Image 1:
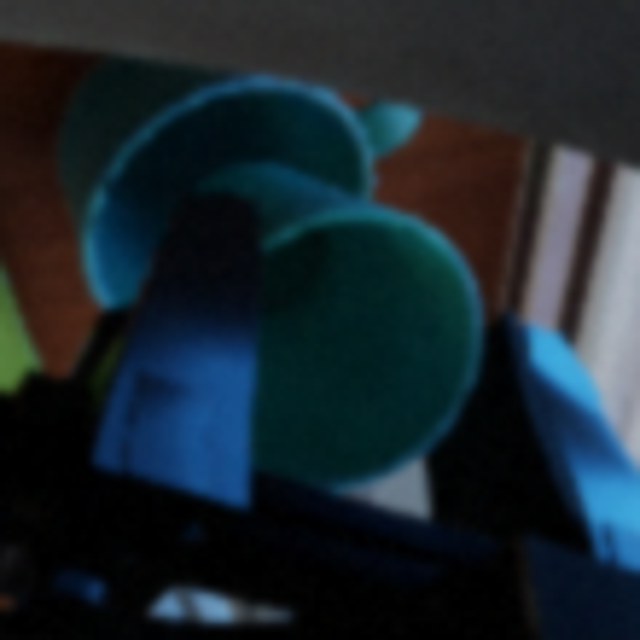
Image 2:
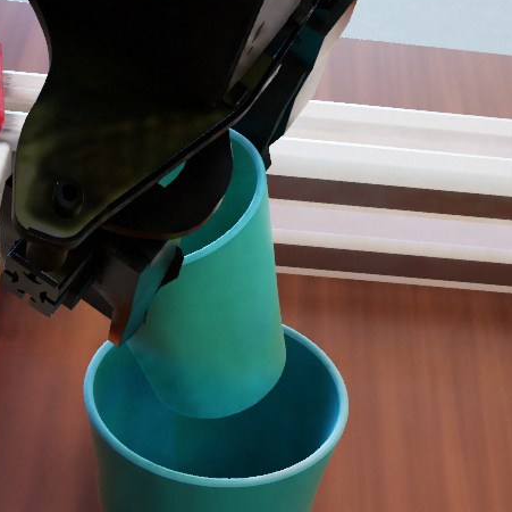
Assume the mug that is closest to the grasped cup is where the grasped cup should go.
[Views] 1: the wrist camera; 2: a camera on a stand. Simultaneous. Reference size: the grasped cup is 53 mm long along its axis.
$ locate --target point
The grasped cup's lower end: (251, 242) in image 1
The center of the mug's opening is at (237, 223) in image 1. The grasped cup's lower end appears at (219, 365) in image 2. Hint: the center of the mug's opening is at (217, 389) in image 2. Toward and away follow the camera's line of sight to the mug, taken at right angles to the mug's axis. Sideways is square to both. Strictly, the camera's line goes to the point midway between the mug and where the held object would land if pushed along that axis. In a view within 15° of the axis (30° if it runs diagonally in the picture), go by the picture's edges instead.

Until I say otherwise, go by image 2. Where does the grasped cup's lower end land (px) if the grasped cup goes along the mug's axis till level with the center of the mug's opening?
(216, 389)

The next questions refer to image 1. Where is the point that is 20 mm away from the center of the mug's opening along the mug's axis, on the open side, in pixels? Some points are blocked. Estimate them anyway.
(284, 284)

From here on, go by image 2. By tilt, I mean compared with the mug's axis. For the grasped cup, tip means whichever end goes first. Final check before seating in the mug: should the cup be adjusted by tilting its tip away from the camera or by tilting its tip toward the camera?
It should be adjusted by tilting its tip 11° toward the camera.

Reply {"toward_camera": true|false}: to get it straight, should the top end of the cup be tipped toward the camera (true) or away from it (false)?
{"toward_camera": false}

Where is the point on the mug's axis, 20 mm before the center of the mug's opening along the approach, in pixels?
(226, 317)

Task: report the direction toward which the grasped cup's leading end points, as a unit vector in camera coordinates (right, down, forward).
[0.18, 0.72, 0.67]

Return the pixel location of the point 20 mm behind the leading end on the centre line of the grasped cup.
(198, 304)

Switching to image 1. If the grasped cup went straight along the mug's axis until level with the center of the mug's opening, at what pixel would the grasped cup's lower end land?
(236, 222)

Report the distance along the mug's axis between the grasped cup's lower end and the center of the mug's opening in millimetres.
7 mm

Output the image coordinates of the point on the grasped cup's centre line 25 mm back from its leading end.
(289, 288)

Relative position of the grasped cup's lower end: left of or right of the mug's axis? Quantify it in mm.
0 mm
